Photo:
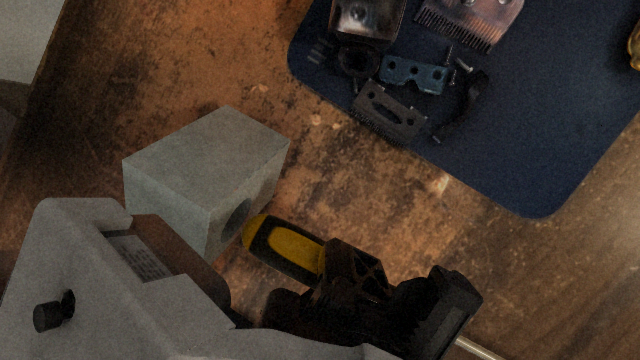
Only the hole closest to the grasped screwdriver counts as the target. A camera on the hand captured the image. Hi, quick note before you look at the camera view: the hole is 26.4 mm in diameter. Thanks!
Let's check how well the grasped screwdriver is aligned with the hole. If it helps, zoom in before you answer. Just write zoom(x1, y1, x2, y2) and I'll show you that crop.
zoom(180, 120, 350, 290)
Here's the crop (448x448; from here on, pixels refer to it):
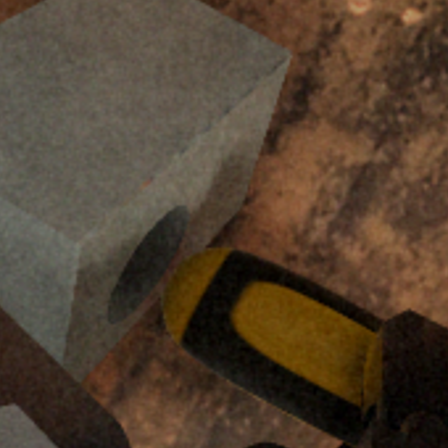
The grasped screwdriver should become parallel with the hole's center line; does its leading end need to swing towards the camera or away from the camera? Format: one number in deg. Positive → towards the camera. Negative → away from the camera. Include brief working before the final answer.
If it were straight, the grasped screwdriver would be seen about 76° from end-on
It's seen about 80° from end-on
Its back end leans 80 - 76 = 4° away from the camera, so its leading end points towards the camera
Answer: -4
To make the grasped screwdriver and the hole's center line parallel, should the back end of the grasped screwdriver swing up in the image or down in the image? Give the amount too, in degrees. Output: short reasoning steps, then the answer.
Leading end at [170, 276]
30 mm back along its center line: [298, 345]
If it were straight, that would be at [295, 350]
The difference has a component of 6.0 px up in the image
At about 5.07 px/mm, that's 6.0 / 5.07 = 1.2 mm
Its back end leans asin(1.2 / 30) = 2° that way, so its leading end points down in the image
Answer: 2° down
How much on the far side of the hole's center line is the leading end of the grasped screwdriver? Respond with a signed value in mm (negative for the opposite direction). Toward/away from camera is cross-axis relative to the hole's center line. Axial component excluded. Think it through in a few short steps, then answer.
Leading end at [170, 276], hole at [149, 264]
Gap along the axis ≈ 2.3 mm
Pushed straight in, it lands at [160, 270]
Its miss has a component of 12.9 px away from the camera
Scale that way ≈ 1.31 px/mm
Offset = 12.9 / 1.31 = 9.8 mm
Answer: +9.8
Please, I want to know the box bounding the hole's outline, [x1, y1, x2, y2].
[106, 204, 188, 324]
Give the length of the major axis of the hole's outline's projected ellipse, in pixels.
140
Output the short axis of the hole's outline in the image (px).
37
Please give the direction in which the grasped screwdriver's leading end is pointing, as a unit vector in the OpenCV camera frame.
[-0.88, -0.47, 0.03]
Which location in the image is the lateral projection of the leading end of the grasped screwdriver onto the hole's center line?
[159, 270]
